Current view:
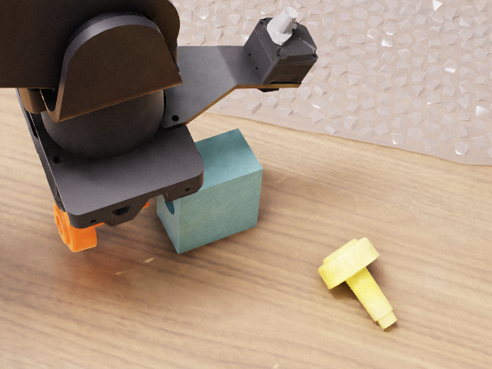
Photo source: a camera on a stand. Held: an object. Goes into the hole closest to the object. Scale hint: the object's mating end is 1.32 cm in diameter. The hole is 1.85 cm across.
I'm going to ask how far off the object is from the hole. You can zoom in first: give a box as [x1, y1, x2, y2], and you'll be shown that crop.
[100, 130, 200, 230]
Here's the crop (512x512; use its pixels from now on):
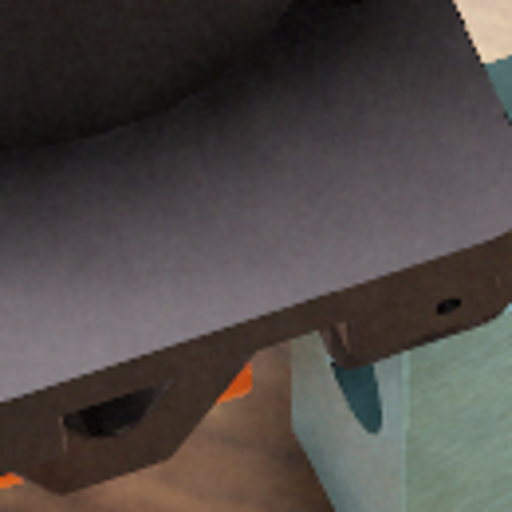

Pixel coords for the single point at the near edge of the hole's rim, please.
[367, 347]

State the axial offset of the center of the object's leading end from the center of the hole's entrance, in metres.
0.009 m

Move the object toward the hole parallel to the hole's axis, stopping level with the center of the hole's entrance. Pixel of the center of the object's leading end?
[316, 323]

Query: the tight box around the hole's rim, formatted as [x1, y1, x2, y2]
[314, 271, 381, 435]

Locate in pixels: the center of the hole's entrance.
[347, 353]

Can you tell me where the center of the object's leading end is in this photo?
[237, 350]

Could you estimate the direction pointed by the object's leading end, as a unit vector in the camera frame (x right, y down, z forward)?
[0.90, -0.28, 0.32]

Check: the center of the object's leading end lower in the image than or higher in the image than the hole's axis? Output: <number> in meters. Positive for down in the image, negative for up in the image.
-0.004

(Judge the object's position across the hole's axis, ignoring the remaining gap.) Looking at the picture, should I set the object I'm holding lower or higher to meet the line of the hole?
lower

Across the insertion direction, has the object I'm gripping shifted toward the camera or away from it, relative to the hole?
It has shifted away from the camera.

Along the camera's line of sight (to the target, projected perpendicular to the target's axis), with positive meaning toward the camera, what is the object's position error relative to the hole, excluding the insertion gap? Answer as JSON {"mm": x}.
{"mm": -9}
